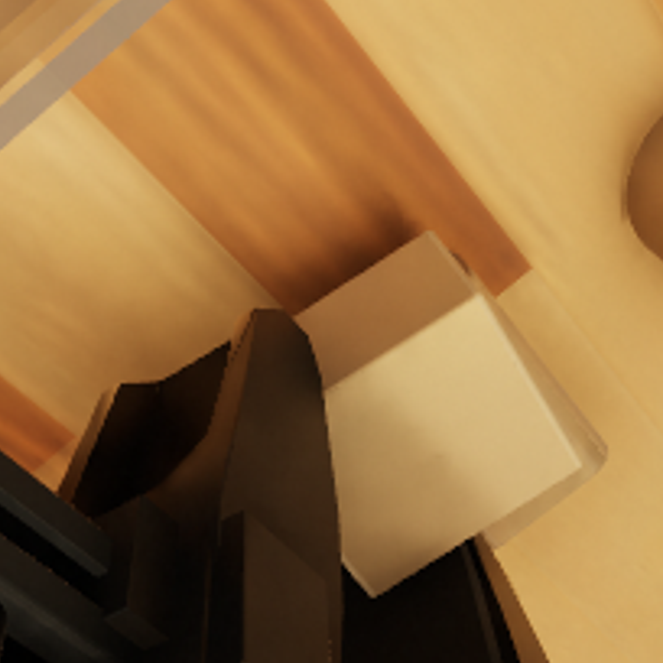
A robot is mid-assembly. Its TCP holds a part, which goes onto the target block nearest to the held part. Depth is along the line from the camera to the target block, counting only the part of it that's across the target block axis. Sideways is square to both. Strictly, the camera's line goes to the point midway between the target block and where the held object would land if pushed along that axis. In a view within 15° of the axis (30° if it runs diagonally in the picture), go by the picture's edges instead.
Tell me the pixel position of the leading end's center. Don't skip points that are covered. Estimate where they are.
(377, 374)

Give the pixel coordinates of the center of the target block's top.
(483, 433)

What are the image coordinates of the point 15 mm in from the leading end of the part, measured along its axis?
(418, 447)

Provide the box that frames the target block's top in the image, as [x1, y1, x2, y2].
[335, 287, 612, 559]

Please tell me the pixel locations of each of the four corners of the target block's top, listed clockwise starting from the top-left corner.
(335, 392), (470, 287), (612, 469), (494, 559)

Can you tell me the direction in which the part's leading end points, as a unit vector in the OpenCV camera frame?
[-0.25, -0.45, 0.86]

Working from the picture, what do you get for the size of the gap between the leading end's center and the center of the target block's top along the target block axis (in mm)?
2 mm

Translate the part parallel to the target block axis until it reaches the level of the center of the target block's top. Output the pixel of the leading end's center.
(372, 365)

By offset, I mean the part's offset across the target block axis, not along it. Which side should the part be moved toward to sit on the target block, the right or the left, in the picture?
right

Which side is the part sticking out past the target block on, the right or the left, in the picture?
left

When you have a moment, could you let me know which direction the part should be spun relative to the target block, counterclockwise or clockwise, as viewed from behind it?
Counterclockwise

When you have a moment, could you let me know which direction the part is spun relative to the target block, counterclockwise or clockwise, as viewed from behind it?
Clockwise

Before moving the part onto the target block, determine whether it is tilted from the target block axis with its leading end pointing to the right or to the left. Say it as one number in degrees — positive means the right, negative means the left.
1

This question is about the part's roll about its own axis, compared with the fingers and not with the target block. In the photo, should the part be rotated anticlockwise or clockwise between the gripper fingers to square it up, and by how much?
It should be rotated 6° anticlockwise between the fingers.

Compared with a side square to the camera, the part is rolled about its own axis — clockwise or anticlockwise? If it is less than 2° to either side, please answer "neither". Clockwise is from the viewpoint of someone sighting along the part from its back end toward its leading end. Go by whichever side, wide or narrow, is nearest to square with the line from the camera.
Anticlockwise

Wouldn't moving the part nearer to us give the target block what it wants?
No

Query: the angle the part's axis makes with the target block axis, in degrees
1°
